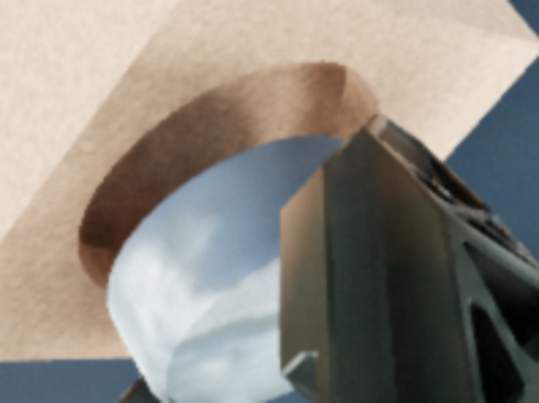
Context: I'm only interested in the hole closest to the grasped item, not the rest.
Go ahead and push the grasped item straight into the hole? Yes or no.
No. Move the grasped item 2.4 mm right and 6.1 mm towards the camera. Then push it straight in.
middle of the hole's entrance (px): [233, 186]
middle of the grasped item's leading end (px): [243, 238]
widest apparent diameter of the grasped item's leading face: 305 px
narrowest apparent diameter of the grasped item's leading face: 146 px
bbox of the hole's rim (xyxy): [77, 61, 379, 297]
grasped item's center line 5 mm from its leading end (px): [262, 269]
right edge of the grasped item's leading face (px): [371, 157]
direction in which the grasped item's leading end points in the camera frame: [-0.48, -0.74, 0.48]
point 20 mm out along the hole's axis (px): [318, 315]
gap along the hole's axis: 3.3 mm
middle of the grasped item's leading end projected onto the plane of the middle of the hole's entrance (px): [230, 218]
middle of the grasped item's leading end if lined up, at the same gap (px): [247, 206]
